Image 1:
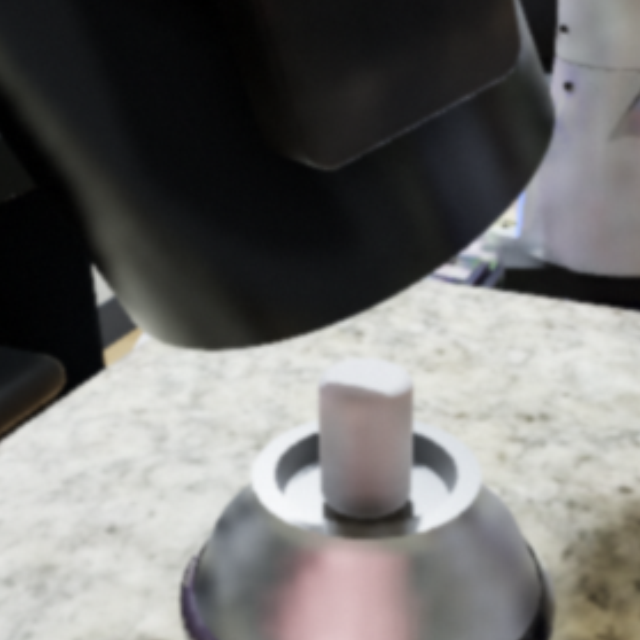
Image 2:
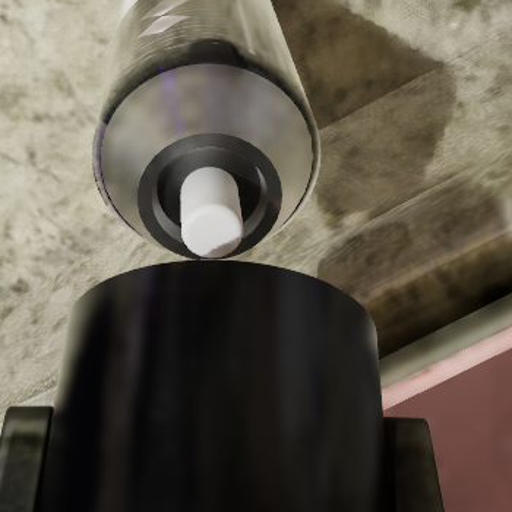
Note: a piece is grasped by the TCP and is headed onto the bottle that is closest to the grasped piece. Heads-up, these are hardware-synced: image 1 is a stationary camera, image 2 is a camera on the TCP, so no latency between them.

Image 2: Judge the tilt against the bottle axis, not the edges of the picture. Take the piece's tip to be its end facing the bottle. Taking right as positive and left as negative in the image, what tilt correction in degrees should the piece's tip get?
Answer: -6°
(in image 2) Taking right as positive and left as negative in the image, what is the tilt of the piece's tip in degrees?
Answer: 6°
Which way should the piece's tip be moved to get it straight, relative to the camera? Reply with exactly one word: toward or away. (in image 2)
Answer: away
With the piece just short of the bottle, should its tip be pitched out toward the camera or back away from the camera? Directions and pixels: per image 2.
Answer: Back away from the camera
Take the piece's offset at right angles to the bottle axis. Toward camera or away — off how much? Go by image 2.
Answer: 5.4 mm away from the camera.
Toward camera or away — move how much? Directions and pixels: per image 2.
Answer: 5.4 mm toward the camera.
